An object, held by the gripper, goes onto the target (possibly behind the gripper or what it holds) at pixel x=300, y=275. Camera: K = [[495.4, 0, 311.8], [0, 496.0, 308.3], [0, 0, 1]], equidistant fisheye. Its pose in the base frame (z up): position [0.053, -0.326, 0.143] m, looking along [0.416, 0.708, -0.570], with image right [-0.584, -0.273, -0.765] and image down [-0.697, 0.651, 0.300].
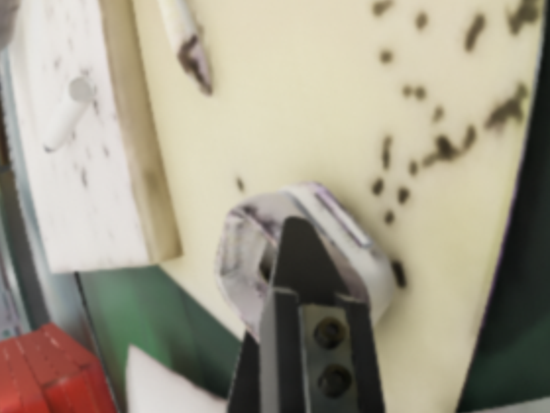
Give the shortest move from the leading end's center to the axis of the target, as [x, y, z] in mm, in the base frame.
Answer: [4.1, 2.8, 0.0]

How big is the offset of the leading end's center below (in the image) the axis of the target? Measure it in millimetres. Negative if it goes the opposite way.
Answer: 1.7

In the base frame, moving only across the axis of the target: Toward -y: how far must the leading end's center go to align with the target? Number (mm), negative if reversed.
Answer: -2.8

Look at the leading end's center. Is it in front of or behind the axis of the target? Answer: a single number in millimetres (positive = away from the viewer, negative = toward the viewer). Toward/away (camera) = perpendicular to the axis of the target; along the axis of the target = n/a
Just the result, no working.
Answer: -4.7

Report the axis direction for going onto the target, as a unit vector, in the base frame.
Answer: [0.00, 0.00, -1.00]

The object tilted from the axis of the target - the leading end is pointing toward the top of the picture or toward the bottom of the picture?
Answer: Up

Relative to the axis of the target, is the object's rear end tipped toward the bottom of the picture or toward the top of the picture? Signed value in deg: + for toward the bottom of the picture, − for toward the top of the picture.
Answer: 7

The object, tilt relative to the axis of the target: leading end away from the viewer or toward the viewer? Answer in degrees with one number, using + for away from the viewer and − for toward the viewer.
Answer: 1

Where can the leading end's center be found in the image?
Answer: (297, 282)

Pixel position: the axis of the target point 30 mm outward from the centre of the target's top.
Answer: (214, 304)

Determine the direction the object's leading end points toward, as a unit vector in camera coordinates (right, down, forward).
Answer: [0.71, -0.41, 0.58]

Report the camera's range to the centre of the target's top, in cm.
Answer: 15.1 cm

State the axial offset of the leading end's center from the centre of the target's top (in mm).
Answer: 4.8

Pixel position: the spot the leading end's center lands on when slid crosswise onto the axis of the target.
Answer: (287, 279)

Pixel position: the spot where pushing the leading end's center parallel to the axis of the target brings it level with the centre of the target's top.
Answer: (310, 277)
